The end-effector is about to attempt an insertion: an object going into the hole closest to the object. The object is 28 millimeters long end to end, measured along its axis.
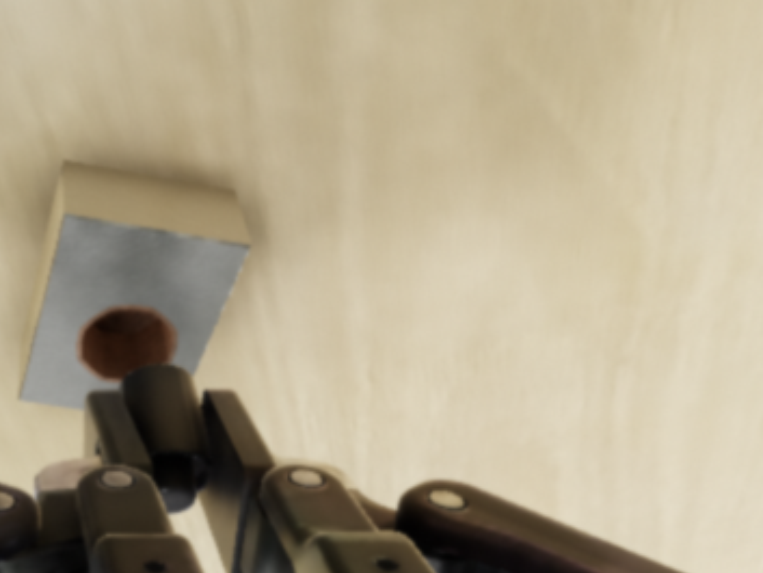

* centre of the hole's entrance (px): [126, 345]
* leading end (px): [156, 387]
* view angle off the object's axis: 51 degrees
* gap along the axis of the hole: 15.2 mm
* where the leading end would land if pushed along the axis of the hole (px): [150, 341]
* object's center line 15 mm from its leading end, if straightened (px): [162, 438]
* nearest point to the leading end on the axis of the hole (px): [130, 391]
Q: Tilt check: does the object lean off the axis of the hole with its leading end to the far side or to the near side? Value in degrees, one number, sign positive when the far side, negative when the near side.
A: -9
